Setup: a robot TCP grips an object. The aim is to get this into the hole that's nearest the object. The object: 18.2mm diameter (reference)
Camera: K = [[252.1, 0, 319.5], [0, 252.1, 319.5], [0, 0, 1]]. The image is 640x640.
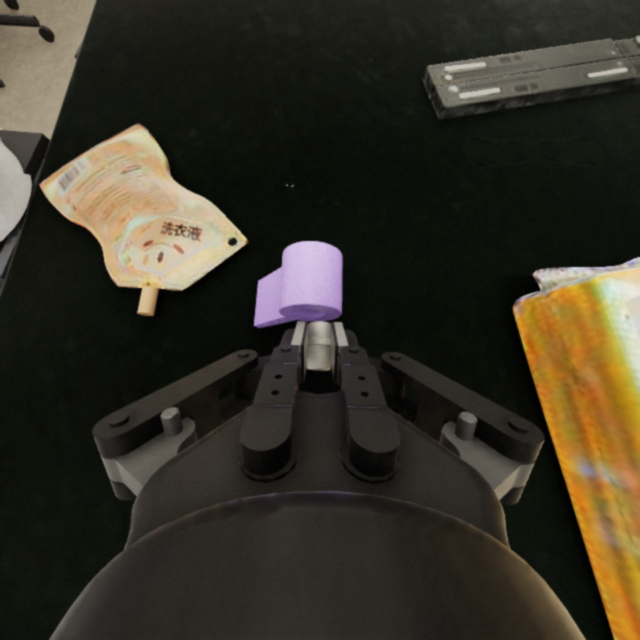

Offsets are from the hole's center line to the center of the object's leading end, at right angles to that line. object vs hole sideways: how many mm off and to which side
7 mm, right

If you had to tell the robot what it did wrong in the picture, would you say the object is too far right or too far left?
I'd say it's too far right.

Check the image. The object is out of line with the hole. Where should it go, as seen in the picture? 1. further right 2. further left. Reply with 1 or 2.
2
